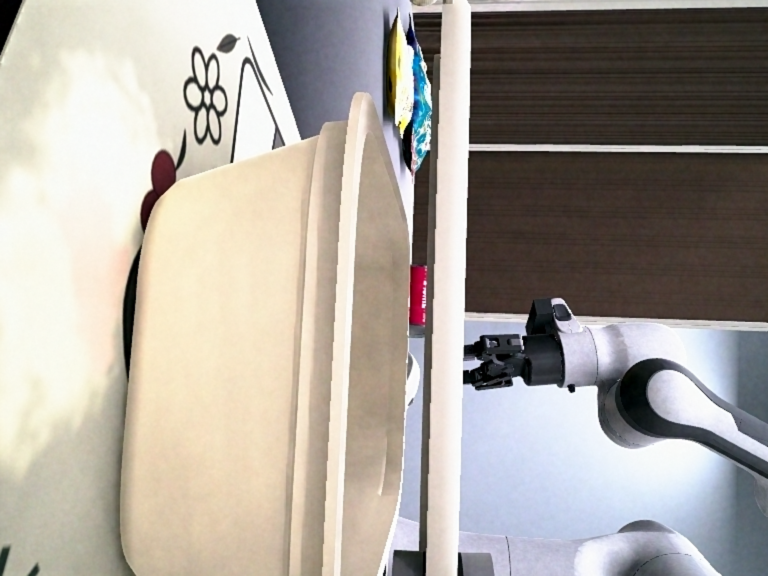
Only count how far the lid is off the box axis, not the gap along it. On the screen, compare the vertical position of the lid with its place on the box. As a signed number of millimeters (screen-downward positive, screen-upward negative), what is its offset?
-19 mm
